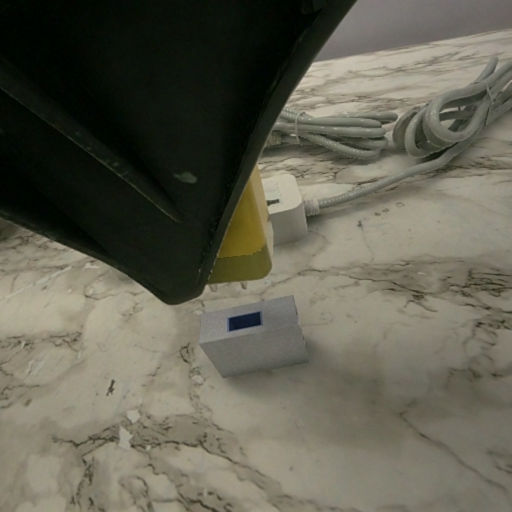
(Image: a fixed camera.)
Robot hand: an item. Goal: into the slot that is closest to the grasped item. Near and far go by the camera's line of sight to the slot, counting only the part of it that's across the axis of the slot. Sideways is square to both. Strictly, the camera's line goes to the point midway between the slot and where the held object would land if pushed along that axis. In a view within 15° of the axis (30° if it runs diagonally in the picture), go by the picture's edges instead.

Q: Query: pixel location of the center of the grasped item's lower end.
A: (230, 287)
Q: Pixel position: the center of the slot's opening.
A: (244, 321)
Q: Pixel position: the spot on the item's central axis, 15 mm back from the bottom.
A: (219, 262)
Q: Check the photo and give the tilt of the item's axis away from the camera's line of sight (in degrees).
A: 43°
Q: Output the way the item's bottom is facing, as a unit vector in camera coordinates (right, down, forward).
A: [0.21, 0.70, 0.69]
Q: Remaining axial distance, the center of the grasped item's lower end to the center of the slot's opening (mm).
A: 26.7 mm
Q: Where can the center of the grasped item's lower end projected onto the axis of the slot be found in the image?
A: (227, 285)
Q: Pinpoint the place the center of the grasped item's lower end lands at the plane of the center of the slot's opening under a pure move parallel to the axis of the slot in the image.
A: (247, 323)
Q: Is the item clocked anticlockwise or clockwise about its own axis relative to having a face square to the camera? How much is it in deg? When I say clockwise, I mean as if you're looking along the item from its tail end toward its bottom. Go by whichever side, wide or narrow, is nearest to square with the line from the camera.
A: clockwise, 24°
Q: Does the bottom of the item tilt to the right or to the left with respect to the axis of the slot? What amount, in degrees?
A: left, 1°
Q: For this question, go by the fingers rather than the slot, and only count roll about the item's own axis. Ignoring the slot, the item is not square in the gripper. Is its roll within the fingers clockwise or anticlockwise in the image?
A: Clockwise
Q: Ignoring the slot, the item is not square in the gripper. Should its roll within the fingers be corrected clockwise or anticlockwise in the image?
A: Anticlockwise
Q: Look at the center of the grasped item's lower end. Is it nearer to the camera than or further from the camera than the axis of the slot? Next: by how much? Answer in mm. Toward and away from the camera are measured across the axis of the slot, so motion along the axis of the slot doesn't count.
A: nearer, 1.8 mm
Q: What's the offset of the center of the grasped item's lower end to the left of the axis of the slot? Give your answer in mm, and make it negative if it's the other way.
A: -0.7
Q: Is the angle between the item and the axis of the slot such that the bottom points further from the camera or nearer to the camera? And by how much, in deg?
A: further, 1°
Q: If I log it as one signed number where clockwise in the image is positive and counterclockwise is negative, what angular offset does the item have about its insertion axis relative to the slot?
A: 8°
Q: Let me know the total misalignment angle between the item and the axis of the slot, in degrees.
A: 1°
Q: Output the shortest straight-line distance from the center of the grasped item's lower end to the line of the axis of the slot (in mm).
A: 2.0 mm
